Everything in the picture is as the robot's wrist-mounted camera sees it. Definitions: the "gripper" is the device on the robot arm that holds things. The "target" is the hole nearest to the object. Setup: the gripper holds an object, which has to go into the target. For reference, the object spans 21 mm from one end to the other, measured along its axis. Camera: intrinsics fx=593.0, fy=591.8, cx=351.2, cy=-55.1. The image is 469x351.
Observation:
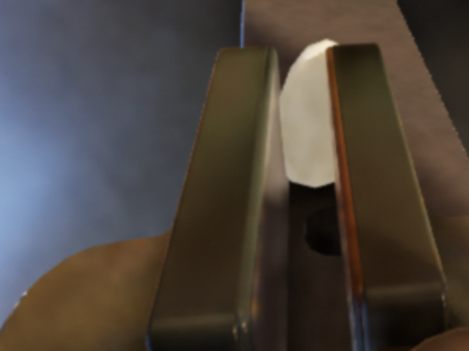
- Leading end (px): (315, 185)
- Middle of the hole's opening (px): (369, 228)
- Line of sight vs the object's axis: 52°
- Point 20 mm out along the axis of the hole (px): (389, 101)
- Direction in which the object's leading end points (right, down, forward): [-0.09, 0.96, 0.27]
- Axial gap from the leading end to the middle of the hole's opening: 3 mm
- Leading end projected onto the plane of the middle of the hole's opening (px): (313, 202)
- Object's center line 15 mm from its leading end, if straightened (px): (324, 91)
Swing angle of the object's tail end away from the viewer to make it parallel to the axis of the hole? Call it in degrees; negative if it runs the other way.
-7
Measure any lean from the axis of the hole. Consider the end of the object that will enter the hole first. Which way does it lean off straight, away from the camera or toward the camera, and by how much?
Toward the camera, 7°
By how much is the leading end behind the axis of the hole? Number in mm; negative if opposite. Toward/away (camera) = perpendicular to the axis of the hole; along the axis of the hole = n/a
3
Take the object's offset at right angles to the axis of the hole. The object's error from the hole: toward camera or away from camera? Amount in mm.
Away from camera, 3 mm.
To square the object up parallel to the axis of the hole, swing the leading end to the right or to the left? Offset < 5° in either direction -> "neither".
neither
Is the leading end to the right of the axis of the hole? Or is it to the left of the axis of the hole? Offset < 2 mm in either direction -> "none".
Left
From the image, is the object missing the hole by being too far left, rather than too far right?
Yes
